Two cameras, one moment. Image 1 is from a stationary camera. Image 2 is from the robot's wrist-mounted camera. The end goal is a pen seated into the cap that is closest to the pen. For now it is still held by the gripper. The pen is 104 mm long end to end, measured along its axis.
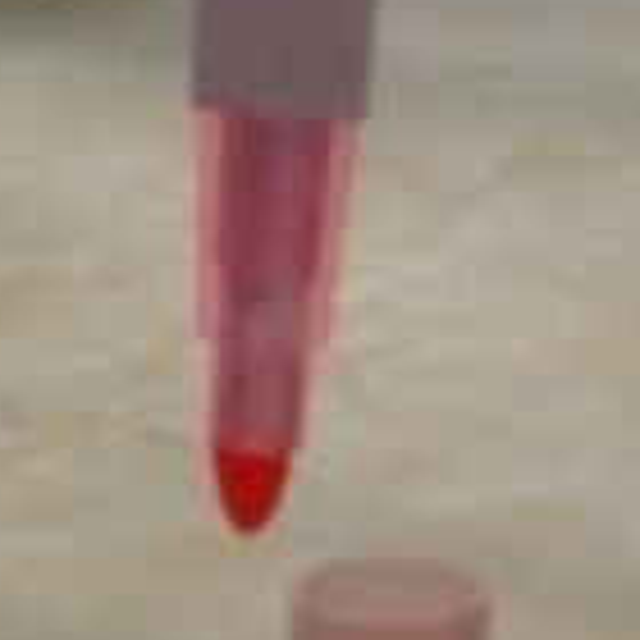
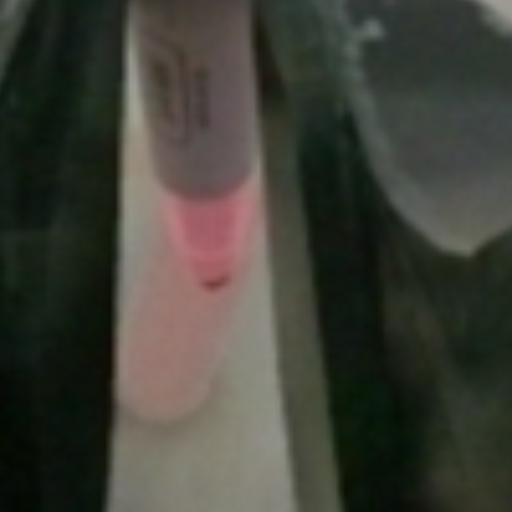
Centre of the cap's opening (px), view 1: [390, 587]
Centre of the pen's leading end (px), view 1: [247, 536]
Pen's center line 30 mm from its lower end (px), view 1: [281, 54]
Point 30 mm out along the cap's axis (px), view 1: [399, 104]
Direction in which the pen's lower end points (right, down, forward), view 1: [-0.08, 0.99, 0.15]
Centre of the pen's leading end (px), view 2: [212, 282]
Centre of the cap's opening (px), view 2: [217, 210]
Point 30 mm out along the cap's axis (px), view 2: [270, 60]
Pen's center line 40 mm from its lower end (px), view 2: [198, 74]
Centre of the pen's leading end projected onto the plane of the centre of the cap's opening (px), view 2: [209, 290]
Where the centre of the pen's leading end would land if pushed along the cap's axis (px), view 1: [247, 564]
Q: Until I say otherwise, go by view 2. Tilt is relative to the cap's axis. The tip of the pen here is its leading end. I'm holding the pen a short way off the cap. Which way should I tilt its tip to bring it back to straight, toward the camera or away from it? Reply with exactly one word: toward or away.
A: toward
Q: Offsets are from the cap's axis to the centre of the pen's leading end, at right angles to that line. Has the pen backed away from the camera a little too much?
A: No
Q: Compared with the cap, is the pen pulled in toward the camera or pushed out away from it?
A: Pulled in
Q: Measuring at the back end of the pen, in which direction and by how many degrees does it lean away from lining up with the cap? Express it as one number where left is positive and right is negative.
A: +12°
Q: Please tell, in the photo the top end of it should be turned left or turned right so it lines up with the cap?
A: right
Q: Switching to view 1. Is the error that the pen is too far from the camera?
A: Yes
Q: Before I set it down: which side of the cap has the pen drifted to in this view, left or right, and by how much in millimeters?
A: Left, 9.0 millimeters
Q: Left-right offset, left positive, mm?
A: 9.0 mm
